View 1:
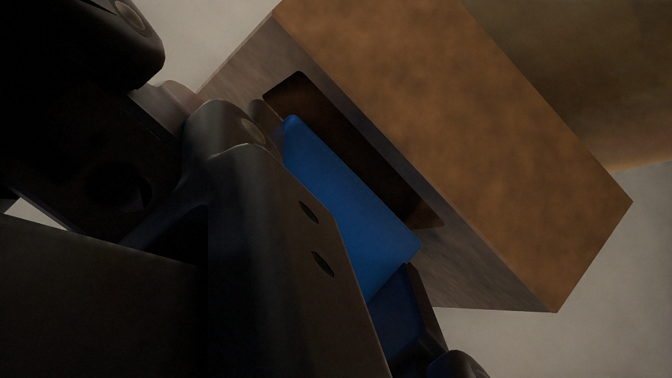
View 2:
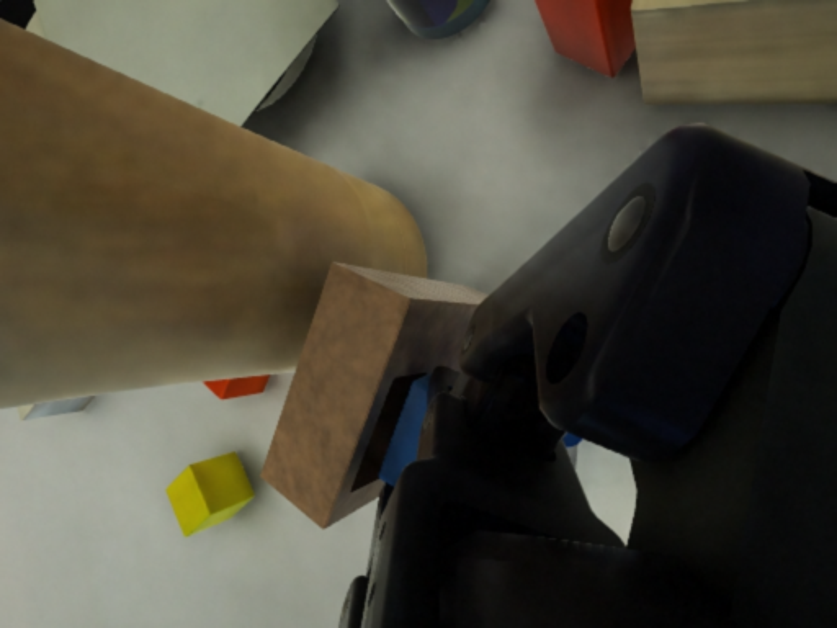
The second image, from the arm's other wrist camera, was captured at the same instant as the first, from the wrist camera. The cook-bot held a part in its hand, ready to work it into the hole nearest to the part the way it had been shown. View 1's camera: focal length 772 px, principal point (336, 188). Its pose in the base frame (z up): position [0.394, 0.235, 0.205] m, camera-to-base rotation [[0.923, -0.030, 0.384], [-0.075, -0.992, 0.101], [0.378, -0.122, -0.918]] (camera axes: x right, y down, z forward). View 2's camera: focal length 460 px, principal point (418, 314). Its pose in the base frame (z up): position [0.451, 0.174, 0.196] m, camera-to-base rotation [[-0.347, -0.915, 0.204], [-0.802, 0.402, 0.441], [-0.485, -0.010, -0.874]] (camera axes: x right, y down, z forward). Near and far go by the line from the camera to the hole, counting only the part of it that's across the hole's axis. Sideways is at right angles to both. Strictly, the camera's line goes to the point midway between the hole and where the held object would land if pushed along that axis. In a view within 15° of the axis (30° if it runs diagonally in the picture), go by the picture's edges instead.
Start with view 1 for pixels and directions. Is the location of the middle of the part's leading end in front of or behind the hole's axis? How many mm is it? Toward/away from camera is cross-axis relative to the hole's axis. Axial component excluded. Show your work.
View 1: leading end at (347, 183), hole at (350, 158)
View 2: leading end at (406, 421), hole at (390, 430)
Let g be the gap along the axis, d the offset away from view 1's camera, and s the offset to the right in view 1
s ≈ 2.6 mm
In view 1 it looks 3.7 mm out along the axis: 0.92 g + 0.39 d = 3.7
In view 2 it looks -4.6 mm across the axis (down is positive): -0.62 d - 0.78 s = -4.6
Solving: g = 2.3 mm, d = 4.1 mm
So: Behind, 4.1 mm
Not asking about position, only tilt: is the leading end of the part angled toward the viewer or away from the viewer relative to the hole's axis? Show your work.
If it were straight, the part would be seen about 69° from end-on
It's seen about 73° from end-on
Its back end leans 73 - 69 = 4° away from the viewer, so its leading end points toward the viewer
So: Toward
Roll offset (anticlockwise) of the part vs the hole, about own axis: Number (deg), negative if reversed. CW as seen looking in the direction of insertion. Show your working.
Across its leading end, its midline runs from (283, 118) to (409, 246)
Matched to the hole, that would run from (285, 117) to (406, 246)
So it's rolled about 5° anticlockwise
So: 5
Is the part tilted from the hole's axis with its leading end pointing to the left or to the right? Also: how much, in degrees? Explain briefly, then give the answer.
Leading end at (347, 183)
10 mm back along its center line: (310, 221)
If it were straight, that would be at (313, 222)
The difference has a component of 1.9 px to the left
At about 5.59 px/mm, that's 1.9 / 5.59 = 0.3 mm
Its back end leans asin(0.3 / 10) = 2° that way, so its leading end points to the right
So: Right, 2°
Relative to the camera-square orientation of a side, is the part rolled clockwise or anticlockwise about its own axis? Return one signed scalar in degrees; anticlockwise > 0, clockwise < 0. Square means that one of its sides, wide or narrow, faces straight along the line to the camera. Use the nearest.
-7
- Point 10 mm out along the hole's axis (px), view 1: (315, 197)
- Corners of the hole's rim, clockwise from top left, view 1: (260, 96), (298, 67), (448, 225), (393, 233)
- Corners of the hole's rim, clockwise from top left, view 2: (393, 378), (428, 371), (388, 473), (348, 494)
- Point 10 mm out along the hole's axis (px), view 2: (417, 447)
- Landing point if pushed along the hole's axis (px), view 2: (400, 418)
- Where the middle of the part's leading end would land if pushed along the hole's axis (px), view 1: (355, 174)
